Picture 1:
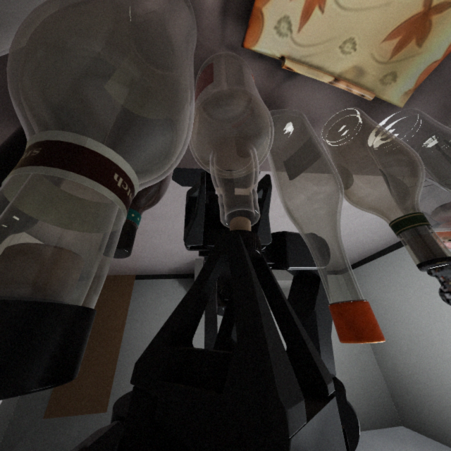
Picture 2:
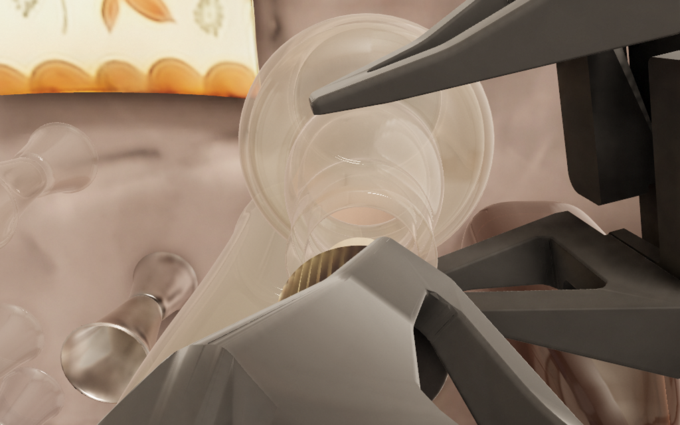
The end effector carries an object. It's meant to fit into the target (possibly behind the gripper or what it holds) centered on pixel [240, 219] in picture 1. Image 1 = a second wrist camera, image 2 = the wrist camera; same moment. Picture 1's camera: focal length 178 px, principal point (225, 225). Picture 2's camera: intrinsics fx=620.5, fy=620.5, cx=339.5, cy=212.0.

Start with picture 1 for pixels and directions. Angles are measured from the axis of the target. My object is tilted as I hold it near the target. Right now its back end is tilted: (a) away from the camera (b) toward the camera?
b
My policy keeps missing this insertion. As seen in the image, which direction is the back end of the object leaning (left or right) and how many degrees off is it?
Left, 6.1 degrees
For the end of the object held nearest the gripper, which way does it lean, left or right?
left
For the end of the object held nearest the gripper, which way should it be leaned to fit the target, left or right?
right
